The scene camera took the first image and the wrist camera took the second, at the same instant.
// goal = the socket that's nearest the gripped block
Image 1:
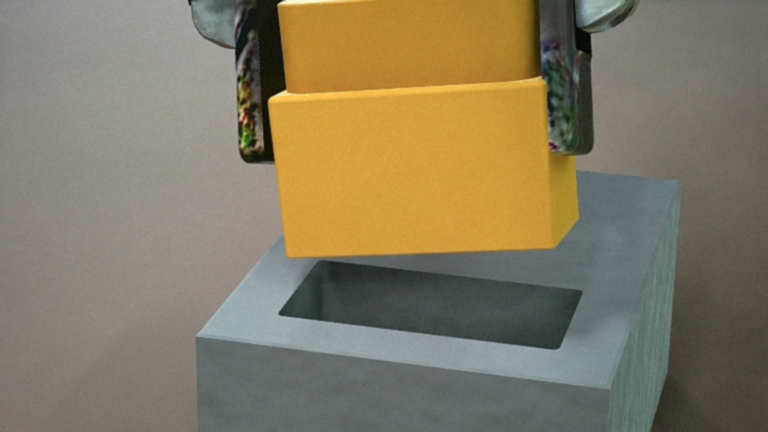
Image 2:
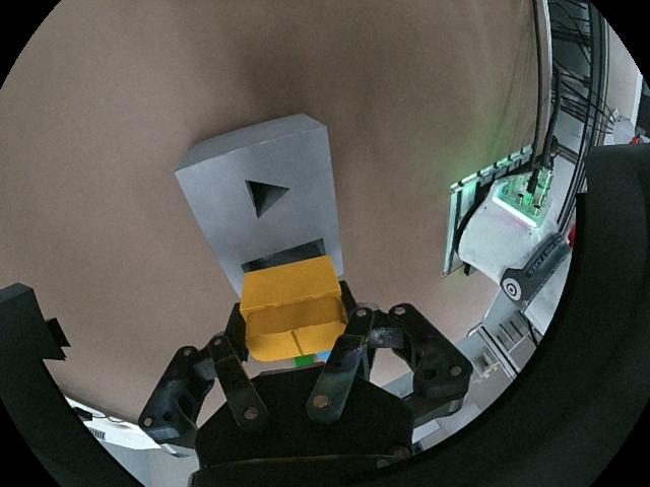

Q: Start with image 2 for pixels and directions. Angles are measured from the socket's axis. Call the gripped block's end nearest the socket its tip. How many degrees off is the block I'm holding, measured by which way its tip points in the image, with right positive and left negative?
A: 9°
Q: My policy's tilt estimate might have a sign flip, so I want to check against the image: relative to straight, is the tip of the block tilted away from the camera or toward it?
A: The tip is tilted away from the camera.
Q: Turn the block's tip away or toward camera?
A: toward
